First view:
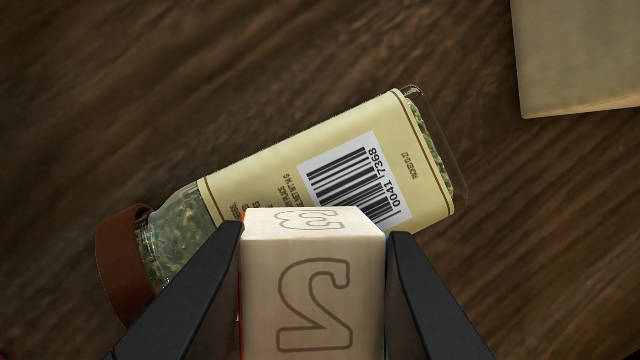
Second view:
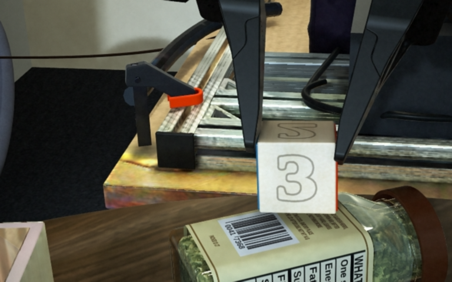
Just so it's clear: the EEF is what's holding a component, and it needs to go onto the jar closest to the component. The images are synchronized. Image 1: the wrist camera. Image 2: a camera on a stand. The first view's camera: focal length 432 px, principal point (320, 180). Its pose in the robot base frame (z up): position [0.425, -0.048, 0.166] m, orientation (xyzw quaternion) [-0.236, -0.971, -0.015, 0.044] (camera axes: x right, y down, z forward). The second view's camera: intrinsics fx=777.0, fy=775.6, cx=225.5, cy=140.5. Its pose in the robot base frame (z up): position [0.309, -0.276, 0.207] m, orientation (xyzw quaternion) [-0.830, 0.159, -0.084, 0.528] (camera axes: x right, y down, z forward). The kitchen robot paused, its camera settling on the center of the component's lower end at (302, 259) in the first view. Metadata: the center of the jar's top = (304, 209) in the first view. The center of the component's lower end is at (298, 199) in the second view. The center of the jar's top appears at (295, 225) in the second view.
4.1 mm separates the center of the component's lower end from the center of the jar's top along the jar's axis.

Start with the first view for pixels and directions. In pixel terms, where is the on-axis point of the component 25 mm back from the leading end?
(310, 295)
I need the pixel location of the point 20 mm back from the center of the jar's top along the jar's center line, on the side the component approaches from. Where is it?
(308, 215)
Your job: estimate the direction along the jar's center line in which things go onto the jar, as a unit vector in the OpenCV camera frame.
[-0.09, -0.01, 1.00]
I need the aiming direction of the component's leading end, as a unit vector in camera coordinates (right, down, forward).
[-0.11, -0.13, 0.99]
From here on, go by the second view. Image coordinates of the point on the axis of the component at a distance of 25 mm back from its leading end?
(298, 141)
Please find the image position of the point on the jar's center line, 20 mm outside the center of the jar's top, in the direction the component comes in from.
(295, 180)
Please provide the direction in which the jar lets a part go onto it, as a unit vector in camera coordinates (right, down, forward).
[0.03, 0.90, 0.43]
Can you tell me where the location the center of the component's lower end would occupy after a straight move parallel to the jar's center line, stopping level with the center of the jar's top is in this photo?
(298, 208)
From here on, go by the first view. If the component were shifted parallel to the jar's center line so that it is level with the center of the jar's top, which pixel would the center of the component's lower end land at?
(302, 256)
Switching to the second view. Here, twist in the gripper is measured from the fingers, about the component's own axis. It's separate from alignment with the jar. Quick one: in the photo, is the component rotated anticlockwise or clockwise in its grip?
It's rotated anticlockwise in its grip.
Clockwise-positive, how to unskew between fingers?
+3.5°
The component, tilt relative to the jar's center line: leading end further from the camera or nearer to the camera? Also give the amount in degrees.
Nearer, 6.9°
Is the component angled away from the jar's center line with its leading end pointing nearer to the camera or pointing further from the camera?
Nearer
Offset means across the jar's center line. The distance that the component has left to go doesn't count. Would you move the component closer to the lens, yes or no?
Yes
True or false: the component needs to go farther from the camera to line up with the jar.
False
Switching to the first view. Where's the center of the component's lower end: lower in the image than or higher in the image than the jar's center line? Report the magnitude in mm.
Lower, 13.5 mm
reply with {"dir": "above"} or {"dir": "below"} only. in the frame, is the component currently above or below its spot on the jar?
{"dir": "below"}
